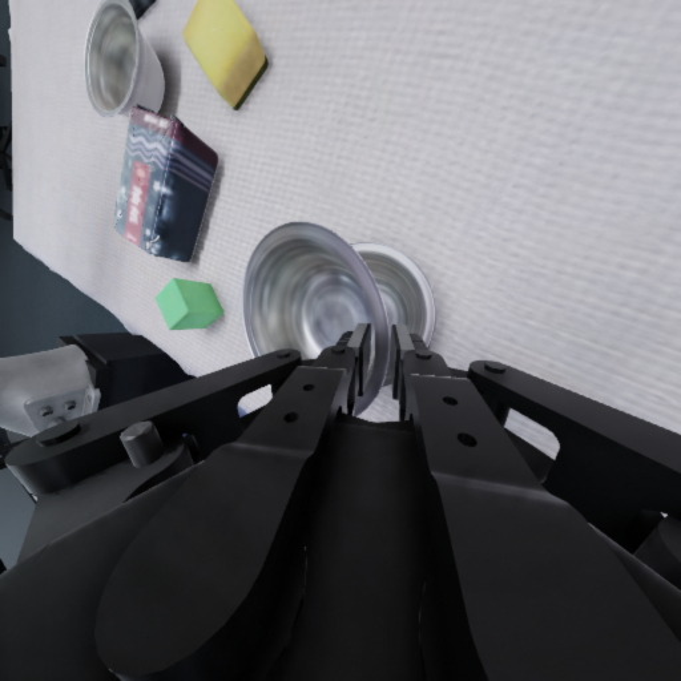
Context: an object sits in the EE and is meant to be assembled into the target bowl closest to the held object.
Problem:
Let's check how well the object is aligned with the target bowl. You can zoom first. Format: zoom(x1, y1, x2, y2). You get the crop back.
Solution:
zoom(260, 240, 490, 470)
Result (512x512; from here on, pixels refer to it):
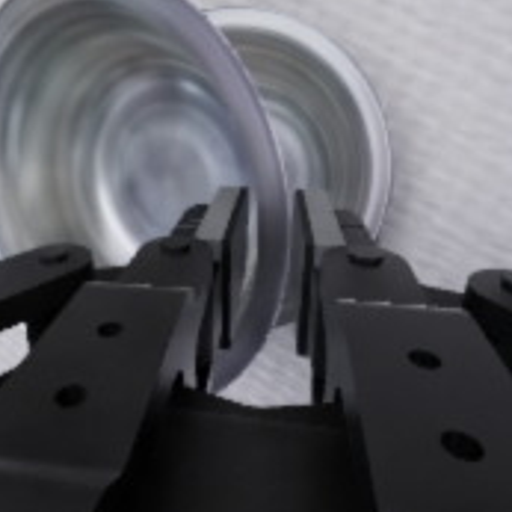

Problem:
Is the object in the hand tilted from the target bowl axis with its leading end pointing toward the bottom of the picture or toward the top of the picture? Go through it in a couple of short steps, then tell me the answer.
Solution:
Leading end at [171, 183]
30 mm back along its center line: [117, 198]
If it were straight, that would be at [136, 184]
The difference has a component of 13.6 px toward the bottom of the picture
At about 3.08 px/mm, that's 13.6 / 3.08 = 4.4 mm
Its back end leans asin(4.4 / 30) = 8° that way, so its leading end points toward the top of the picture
=> up

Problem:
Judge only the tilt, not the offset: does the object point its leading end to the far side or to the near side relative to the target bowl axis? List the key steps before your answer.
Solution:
Leading end at [171, 183]
30 mm back along its center line: [117, 198]
If it were straight, that would be at [136, 184]
The difference has a component of 22.0 px to the far side
At about 2.74 px/mm, that's 22.0 / 2.74 = 8.0 mm
Its back end leans asin(8.0 / 30) = 15° that way, so its leading end points to the near side
=> near side

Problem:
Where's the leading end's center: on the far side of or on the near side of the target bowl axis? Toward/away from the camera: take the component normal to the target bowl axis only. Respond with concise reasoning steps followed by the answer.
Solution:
Leading end at [171, 183], target bowl at [216, 175]
Gap along the axis ≈ 19.9 mm
Pushed straight in, it lands at [189, 182]
Its miss has a component of 26.6 px to the far side
Scale that way ≈ 2.28 px/mm
Offset = 26.6 / 2.28 = 11.7 mm
=> far side

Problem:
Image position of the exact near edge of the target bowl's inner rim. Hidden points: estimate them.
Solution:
[372, 170]

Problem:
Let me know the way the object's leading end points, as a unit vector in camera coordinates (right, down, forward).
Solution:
[0.59, -0.24, 0.77]

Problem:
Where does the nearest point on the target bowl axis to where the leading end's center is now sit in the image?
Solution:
[200, 176]
